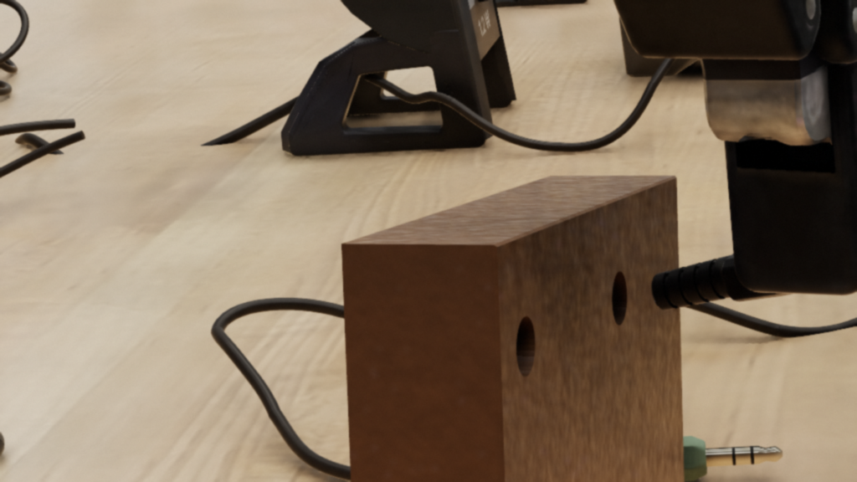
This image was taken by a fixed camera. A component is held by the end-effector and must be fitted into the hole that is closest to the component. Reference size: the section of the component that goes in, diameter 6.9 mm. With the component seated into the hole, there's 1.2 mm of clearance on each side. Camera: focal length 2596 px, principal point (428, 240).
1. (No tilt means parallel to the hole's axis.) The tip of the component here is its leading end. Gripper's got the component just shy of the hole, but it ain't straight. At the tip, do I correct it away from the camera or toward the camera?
Toward

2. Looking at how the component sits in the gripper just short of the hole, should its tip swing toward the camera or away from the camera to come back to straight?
Its tip should swing 14° toward the camera.

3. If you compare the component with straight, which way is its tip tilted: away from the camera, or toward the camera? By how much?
Away from the camera, 14 degrees

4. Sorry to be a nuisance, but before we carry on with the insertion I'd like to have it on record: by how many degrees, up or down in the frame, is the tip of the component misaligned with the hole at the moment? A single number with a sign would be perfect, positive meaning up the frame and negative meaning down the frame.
-12°

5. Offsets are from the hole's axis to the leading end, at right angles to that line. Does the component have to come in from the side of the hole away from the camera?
No

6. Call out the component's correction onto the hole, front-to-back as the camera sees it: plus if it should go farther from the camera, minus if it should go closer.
+2.4 mm

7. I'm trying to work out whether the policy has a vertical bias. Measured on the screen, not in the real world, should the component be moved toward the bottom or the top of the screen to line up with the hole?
Bottom
